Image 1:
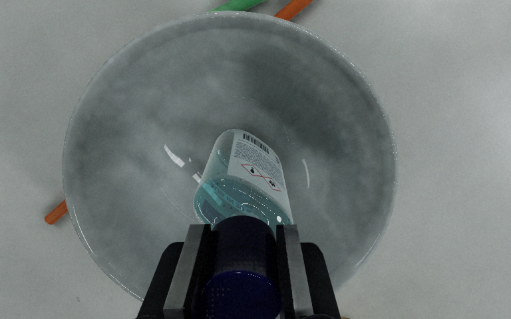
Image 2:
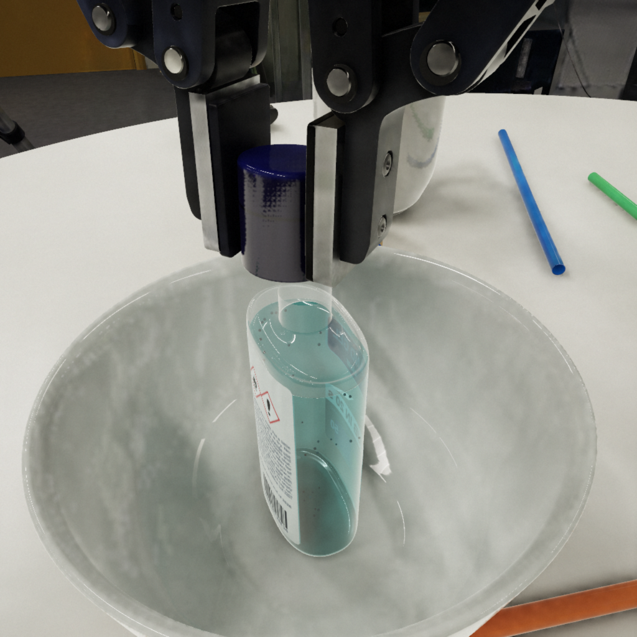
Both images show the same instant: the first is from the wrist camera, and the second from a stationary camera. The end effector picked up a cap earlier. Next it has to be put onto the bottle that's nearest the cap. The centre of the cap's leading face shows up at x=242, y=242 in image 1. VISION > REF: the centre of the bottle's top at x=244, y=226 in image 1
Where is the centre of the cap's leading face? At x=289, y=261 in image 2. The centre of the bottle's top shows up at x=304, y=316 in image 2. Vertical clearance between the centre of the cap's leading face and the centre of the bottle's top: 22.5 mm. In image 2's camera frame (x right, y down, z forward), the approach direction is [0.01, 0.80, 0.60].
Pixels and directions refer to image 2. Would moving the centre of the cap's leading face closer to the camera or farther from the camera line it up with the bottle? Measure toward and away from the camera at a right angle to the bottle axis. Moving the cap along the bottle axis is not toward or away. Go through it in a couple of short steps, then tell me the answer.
Image 2: leading end at x=289, y=261, bottle at x=304, y=316
Image 1: leading end at x=242, y=242, bottle at x=244, y=226
Let g be the gap along the axis, d the offset away from image 2's camera, and s the offset to the right in image 2
s ≈ -3.7 mm
In image 2 it looks 14.1 mm out along the axis: 0.8 g + 0.6 d + 0.01 s = 14.1
In image 1 it looks -0.6 mm across the axis (right is positive): 0.56 d - 0.83 s = -0.6
Solving: g = 22.6 mm, d = -6.6 mm
=> farther
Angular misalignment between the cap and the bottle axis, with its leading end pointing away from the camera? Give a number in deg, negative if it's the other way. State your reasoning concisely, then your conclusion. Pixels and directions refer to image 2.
Leading end at x=289, y=261
20 mm back along its center line: x=290, y=184
If it were straight, that would be at x=285, y=187
The difference has a component of 3.3 px farther from the camera
At about 1.78 px/mm, that's 3.3 / 1.78 = 1.9 mm
Its rear end leans asin(1.9 / 20) = 5° that way, so its leading end points closer to the camera
=> -5
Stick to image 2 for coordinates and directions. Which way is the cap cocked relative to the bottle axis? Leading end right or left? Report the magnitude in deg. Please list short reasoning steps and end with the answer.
Leading end at x=289, y=261
20 mm back along its center line: x=290, y=184
If it were straight, that would be at x=285, y=187
The difference has a component of 4.4 px right
At about 4.27 px/mm, that's 4.4 / 4.27 = 1.0 mm
Its rear end leans asin(1.0 / 20) = 3° that way, so its leading end points left
=> left, 3 degrees
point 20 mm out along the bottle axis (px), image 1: x=243, y=255
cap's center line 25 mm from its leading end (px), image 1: x=239, y=300
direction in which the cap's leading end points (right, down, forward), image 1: [-0.01, -0.44, 0.90]
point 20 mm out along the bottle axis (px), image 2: x=302, y=256
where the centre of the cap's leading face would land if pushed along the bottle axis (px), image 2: x=292, y=330
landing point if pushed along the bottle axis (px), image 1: x=244, y=211
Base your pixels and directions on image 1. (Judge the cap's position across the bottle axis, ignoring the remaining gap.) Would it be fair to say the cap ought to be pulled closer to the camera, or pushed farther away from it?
pushed
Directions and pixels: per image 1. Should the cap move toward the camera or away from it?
away
